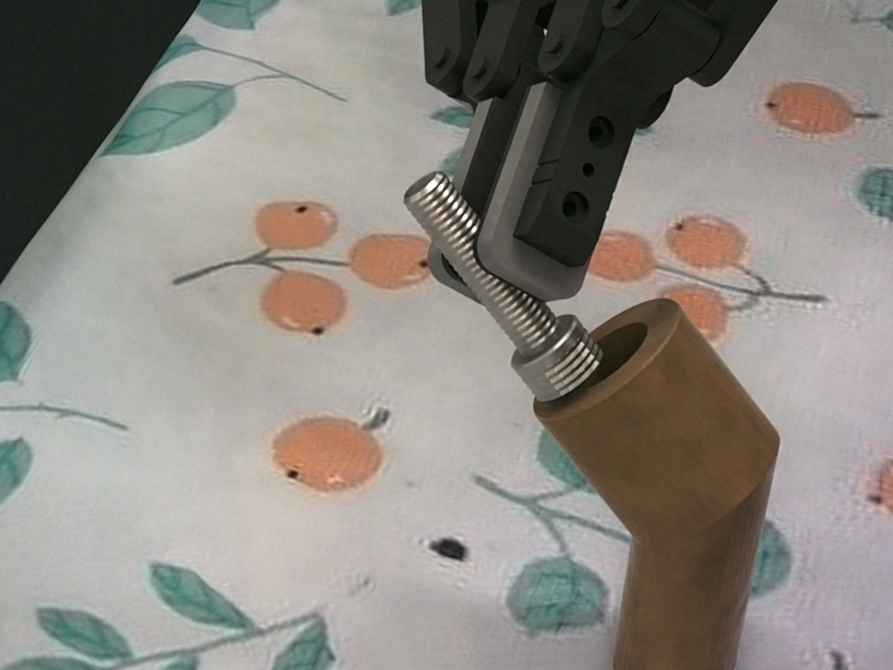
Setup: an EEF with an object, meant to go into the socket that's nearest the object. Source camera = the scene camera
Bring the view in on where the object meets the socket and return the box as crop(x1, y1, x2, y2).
crop(340, 140, 690, 490)
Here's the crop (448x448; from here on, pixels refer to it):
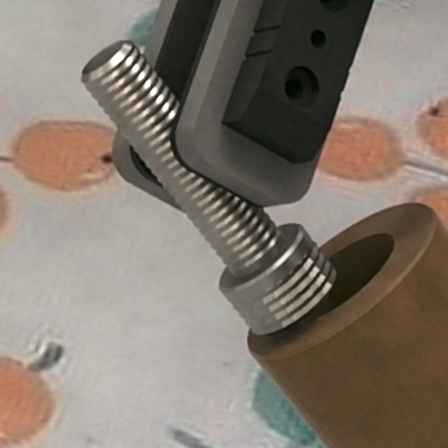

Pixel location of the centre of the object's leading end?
[297, 304]

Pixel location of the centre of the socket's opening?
[339, 278]

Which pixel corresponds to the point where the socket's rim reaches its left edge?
[285, 320]

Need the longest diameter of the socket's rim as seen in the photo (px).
136 px

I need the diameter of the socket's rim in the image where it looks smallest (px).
45 px

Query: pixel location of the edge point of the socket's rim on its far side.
[324, 261]

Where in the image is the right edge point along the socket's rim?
[392, 235]

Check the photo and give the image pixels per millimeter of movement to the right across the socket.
6.5

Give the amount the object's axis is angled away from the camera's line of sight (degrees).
70 deg

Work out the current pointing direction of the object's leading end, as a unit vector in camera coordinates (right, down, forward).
[0.59, 0.74, 0.30]

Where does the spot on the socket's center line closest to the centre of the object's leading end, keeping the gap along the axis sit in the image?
[333, 271]

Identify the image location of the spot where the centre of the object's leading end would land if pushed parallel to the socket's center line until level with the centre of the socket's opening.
[303, 311]

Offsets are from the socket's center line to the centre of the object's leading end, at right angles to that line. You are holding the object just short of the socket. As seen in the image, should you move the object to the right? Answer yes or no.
Yes

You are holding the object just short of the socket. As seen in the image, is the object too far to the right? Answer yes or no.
No

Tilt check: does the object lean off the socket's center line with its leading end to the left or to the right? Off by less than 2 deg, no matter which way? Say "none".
none

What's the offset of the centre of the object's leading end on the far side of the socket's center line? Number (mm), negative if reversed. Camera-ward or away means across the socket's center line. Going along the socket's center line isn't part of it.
-2

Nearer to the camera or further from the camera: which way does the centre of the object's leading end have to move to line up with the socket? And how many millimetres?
further, 2 mm

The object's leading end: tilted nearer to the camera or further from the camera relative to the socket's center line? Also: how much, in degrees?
further, 1 deg
